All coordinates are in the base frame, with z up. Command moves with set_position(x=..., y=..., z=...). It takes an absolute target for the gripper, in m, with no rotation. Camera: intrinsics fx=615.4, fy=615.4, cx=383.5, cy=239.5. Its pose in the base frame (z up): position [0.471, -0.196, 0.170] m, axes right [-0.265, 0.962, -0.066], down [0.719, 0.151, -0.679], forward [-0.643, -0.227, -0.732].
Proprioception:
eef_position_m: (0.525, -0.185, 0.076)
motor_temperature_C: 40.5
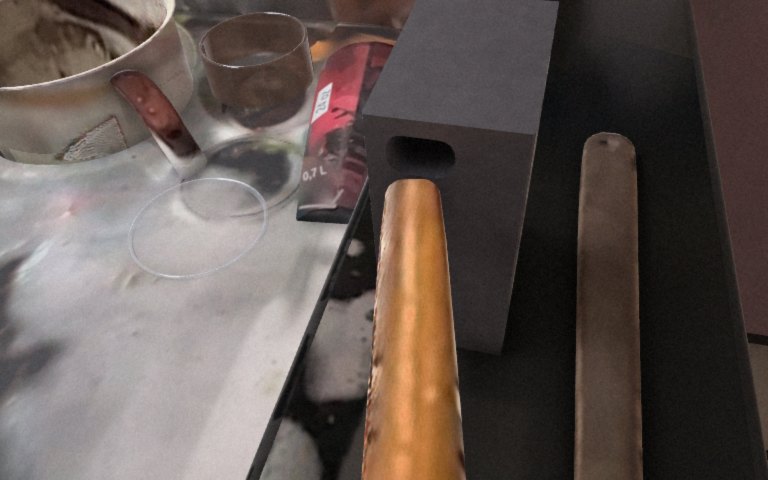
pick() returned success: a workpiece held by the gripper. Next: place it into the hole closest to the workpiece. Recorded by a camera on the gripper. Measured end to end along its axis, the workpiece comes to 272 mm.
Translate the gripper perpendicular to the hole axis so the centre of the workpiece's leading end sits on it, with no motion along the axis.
set_position(x=0.525, y=-0.185, z=0.079)
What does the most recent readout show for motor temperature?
40.5 C
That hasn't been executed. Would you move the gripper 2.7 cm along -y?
set_position(x=0.525, y=-0.212, z=0.076)
